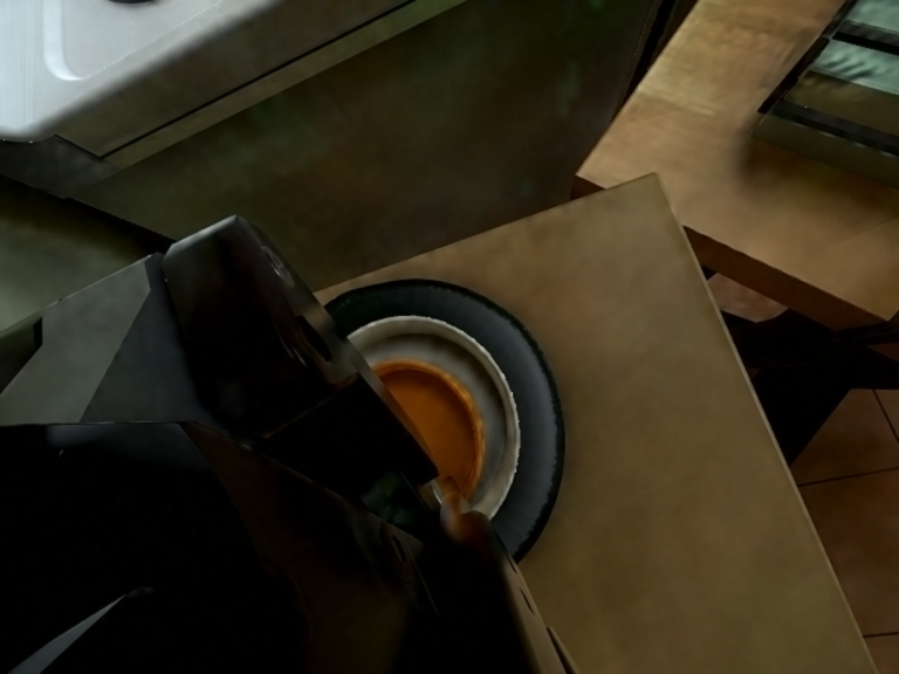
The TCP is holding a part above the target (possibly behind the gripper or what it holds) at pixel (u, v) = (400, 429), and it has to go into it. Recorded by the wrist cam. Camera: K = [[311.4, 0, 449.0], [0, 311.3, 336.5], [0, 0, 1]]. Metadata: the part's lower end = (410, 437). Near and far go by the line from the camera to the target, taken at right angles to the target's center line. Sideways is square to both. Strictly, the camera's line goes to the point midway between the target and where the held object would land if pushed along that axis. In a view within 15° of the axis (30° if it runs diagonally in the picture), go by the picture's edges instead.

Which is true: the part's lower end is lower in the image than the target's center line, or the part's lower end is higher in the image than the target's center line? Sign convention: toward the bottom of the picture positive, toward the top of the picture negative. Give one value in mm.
4.8
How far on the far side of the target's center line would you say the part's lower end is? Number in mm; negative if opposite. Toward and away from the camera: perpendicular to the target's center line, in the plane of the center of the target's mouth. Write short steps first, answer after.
Leading end at (410, 437), target at (400, 429)
Gap along the axis ≈ 4.6 mm
Pushed straight in, it lands at (414, 435)
Its miss has a component of 10.0 px to the near side
Scale that way ≈ 2.35 px/mm
Offset = 10.0 / 2.35 = 4.3 mm
=> -4.3
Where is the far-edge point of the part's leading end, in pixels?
(348, 467)
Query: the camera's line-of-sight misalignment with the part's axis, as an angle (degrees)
23
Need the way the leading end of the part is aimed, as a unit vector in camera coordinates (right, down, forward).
[0.24, 0.12, 0.96]
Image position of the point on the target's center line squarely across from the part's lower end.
(396, 430)
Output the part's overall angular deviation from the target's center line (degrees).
1
